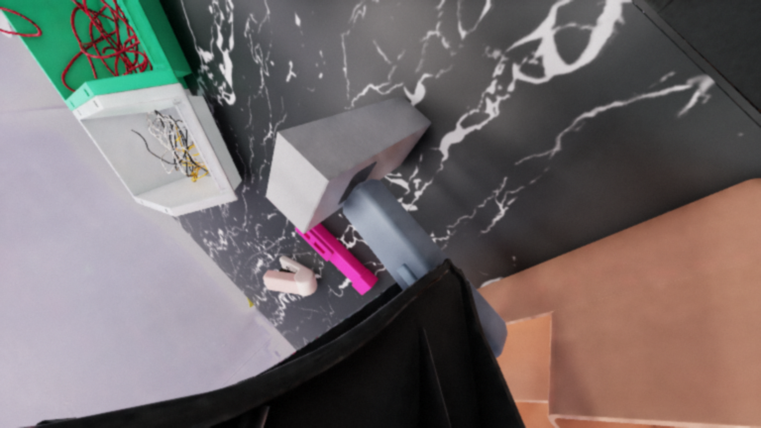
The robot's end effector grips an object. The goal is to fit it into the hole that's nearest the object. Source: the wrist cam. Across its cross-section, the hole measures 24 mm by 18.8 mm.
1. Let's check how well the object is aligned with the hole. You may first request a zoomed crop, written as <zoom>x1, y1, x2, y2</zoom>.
<zoom>280, 120, 470, 310</zoom>
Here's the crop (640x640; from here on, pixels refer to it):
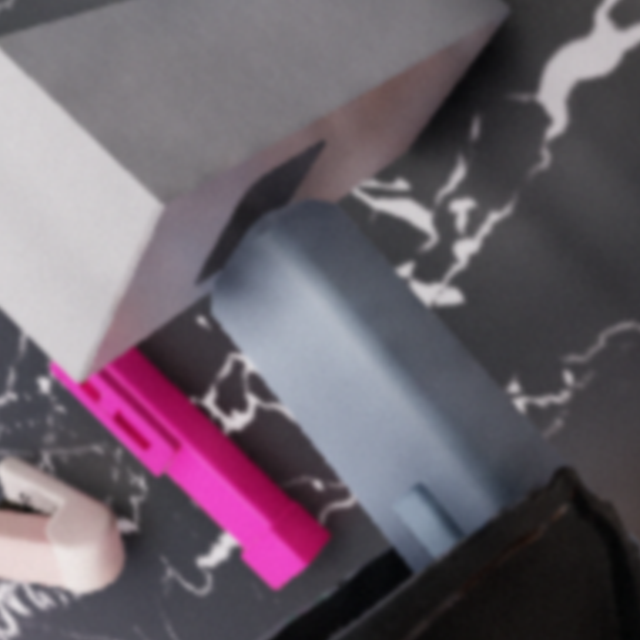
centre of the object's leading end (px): [261, 243]
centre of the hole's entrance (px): [259, 214]
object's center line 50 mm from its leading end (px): [478, 502]
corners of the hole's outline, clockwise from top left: [249, 182], [332, 133], [266, 238], [187, 293]
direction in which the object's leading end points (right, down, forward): [-0.63, -0.75, 0.18]
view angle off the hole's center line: 77°
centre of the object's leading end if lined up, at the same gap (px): [264, 219]
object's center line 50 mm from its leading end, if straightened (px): [502, 472]
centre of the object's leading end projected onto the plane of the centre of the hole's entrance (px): [256, 238]

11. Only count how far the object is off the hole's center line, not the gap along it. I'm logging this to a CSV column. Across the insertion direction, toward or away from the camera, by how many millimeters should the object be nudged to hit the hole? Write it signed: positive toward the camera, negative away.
10

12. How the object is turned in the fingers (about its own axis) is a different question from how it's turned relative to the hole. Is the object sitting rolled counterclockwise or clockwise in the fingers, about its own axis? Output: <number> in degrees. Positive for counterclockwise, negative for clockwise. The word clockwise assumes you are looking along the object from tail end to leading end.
-2

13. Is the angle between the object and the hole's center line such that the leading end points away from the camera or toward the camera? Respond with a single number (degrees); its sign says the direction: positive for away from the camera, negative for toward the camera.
7

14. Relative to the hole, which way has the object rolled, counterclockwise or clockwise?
clockwise

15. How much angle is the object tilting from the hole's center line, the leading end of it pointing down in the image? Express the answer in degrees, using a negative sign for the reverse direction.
-6

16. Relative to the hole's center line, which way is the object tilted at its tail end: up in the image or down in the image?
down
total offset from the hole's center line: 10 mm
